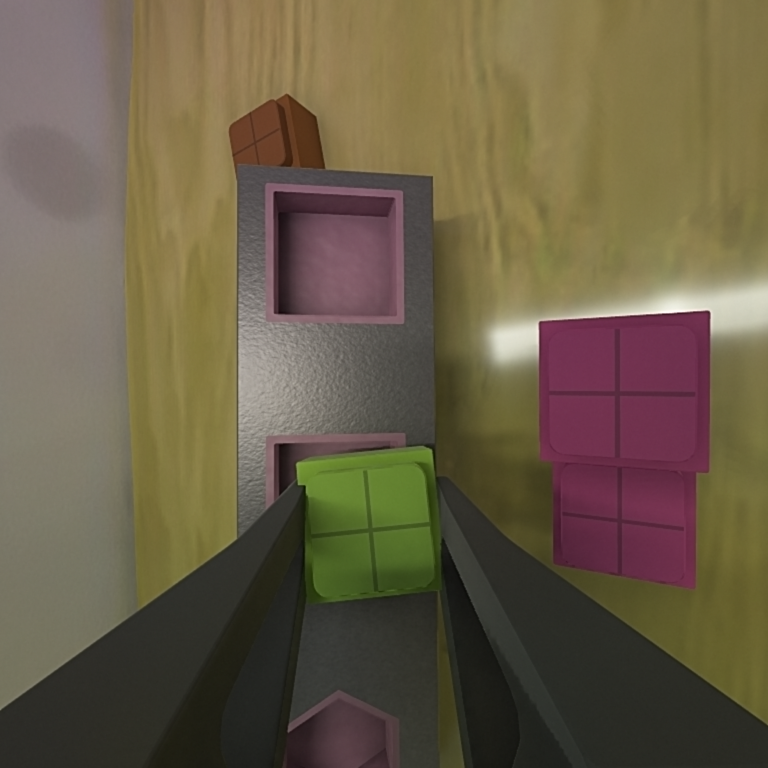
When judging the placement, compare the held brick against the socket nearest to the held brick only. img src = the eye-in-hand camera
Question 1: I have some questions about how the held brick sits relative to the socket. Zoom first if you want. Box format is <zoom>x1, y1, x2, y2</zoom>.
<zoom>230, 340, 580, 690</zoom>
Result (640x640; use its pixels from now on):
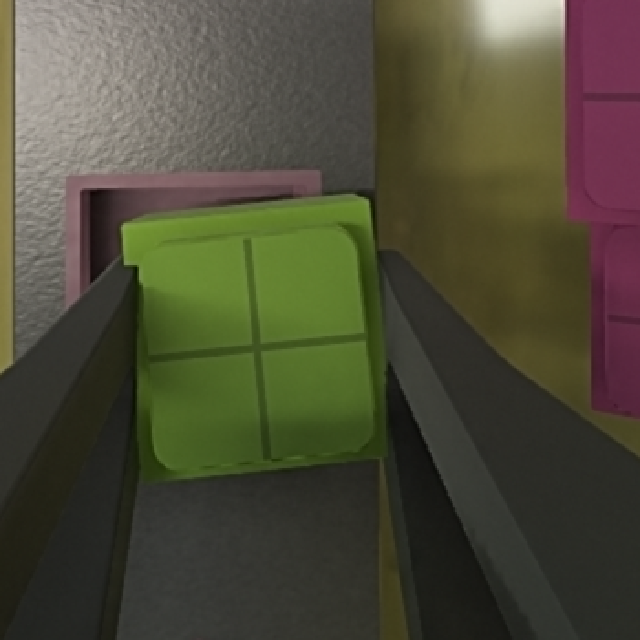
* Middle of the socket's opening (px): x=196, y=300
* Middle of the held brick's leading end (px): x=259, y=311
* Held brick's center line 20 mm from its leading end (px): x=257, y=340
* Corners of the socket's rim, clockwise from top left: x=79, y=188, x=307, y=183, x=309, y=408, x=80, y=422
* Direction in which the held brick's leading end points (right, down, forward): [-0.02, 0.10, 1.00]
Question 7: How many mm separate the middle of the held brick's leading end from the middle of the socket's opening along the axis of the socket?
Can't tell exactly when looking along the axis: about 0 to 11 mm. A look from the side would help.
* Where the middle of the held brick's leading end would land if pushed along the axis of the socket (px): x=254, y=301
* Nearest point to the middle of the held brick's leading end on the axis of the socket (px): x=198, y=309
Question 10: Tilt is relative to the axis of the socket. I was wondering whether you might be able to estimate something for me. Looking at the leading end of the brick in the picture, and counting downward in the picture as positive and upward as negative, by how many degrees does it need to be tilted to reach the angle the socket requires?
-4°
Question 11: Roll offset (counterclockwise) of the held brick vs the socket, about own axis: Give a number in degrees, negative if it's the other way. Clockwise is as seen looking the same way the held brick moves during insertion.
5
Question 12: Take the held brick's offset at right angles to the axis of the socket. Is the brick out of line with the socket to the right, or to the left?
right
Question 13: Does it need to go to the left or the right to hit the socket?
left
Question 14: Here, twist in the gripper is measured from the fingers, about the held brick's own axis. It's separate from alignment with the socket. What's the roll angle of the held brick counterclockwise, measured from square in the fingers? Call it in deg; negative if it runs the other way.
5
